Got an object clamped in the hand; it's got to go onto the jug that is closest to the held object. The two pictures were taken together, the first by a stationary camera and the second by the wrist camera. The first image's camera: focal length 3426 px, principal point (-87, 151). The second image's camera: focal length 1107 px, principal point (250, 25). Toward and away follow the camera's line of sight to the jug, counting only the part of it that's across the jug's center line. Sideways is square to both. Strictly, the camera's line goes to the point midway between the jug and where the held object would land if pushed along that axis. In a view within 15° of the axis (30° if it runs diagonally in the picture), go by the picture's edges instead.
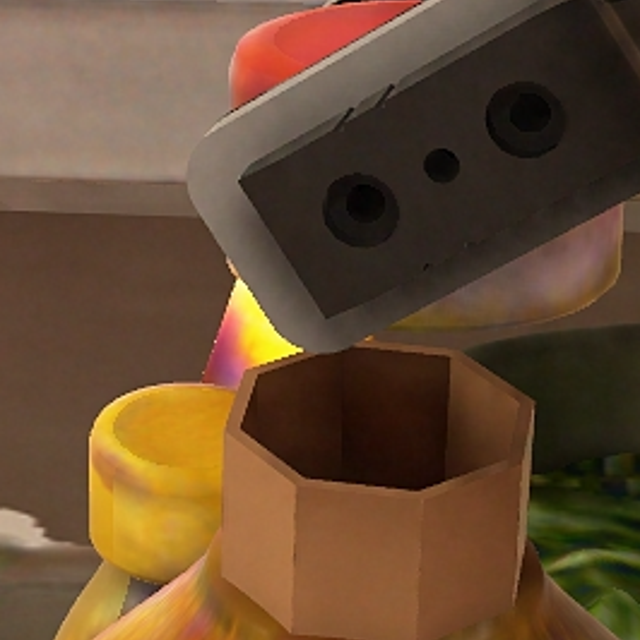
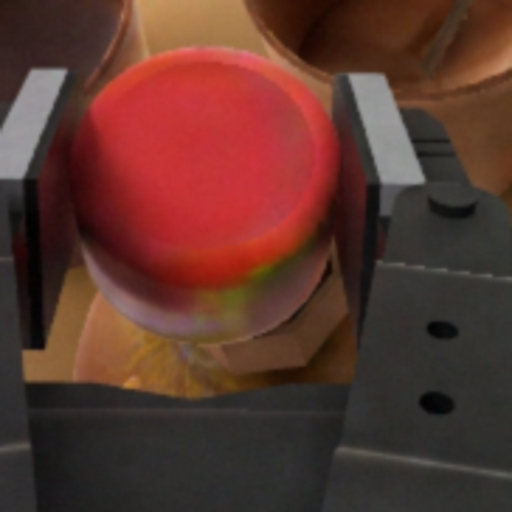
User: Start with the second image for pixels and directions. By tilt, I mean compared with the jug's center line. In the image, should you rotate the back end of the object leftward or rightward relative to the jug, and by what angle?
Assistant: Leftward, 10.2°

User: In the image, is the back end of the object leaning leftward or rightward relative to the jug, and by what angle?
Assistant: Rightward, 10.2°

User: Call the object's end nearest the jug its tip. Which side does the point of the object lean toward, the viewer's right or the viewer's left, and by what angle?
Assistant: The viewer's left, 10.2°

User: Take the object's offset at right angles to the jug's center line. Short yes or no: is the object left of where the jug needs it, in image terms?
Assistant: Yes

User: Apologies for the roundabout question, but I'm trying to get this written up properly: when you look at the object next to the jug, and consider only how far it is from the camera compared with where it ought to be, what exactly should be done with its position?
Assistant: Move it farther from the camera

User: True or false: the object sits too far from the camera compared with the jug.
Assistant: False
